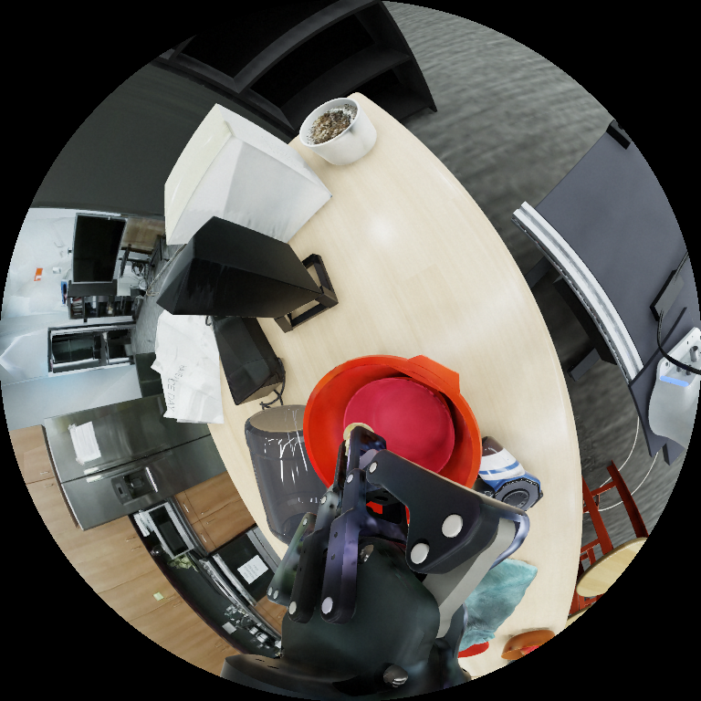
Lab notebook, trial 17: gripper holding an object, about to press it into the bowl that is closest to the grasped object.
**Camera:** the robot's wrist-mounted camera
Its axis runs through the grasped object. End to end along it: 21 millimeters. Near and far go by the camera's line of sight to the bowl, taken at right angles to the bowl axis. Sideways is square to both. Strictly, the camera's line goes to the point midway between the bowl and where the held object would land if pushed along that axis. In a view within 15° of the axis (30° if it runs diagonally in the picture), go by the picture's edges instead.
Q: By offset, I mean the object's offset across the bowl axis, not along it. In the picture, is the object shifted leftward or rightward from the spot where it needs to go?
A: It's shifted leftward.

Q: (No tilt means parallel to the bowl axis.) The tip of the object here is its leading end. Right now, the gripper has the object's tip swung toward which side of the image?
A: Left

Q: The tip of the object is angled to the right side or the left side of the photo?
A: It is angled to the left side.

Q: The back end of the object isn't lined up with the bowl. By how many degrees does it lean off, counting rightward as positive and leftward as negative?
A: +15.1°

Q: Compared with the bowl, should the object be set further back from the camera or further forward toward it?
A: Further back

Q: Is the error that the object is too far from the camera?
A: No

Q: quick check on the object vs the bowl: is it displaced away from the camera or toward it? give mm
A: toward the camera, 14.3 mm
